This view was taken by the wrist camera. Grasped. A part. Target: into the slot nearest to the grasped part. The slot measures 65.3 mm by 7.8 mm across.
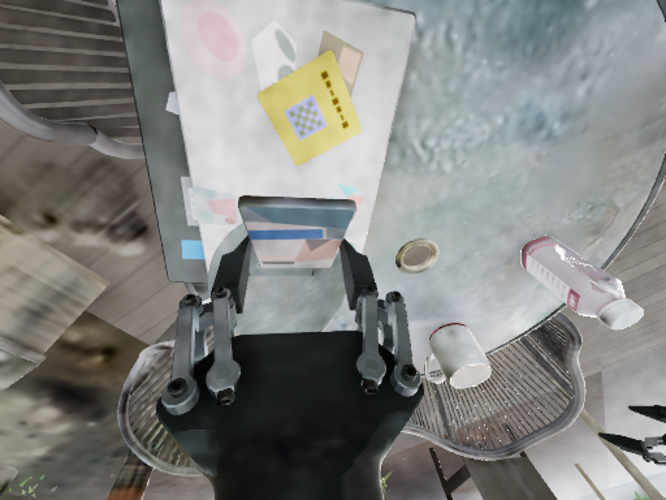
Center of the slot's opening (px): [280, 271]
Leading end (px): [296, 264]
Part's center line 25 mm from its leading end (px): [296, 255]
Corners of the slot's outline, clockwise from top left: [246, 268], [313, 268], [313, 275], [246, 275]
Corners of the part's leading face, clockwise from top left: [261, 261], [329, 261], [329, 268], [260, 268]
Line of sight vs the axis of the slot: 18.3°
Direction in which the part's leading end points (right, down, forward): [-0.15, 0.36, 0.92]
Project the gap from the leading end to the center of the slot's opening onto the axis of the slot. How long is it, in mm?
Unclear from this far: roughly 0 to 26 mm. A closer look would help.
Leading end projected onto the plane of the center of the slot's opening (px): [296, 272]
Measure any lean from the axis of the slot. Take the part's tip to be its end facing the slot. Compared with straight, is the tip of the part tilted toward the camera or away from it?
The tip is tilted 1.5° away from the camera.
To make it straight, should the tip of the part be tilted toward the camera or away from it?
The tip should be tilted 1.5° toward the camera.
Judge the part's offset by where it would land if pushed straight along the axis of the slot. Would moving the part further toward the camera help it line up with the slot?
No
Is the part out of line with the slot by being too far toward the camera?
Yes
